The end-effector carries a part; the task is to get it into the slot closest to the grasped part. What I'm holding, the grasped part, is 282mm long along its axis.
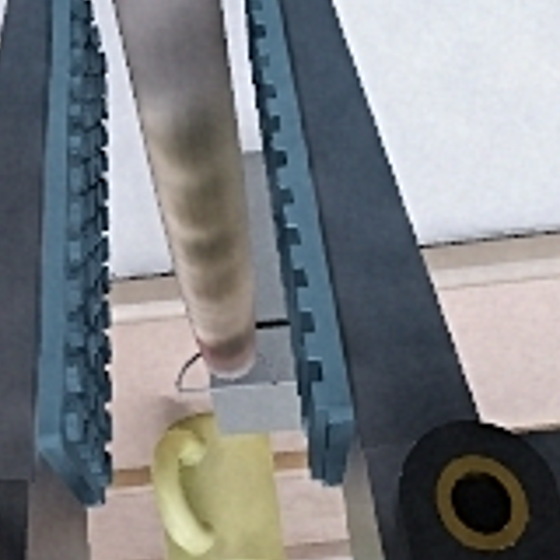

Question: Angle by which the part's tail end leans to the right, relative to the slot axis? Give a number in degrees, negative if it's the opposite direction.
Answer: 1
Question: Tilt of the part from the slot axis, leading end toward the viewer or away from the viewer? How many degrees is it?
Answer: 11° away
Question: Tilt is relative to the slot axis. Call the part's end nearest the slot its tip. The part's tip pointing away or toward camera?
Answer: away
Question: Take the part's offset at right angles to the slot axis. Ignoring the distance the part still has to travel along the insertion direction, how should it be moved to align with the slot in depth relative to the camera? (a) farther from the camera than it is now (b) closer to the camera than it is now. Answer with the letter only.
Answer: a
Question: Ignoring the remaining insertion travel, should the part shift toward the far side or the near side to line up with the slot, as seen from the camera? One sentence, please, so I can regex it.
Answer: It should shift toward the far side.
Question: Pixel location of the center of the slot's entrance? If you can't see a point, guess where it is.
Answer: (280, 323)
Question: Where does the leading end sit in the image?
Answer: (229, 387)
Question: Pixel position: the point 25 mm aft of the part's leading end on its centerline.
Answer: (225, 371)
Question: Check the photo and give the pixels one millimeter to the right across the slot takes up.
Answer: 2.7
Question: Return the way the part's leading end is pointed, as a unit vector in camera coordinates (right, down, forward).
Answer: [0.08, 0.50, 0.86]
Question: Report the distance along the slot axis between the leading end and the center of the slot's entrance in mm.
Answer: Unclear from this far: roughly 0 to 20 mm. A closer look would settle it.
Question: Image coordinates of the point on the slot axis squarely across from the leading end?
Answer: (280, 321)
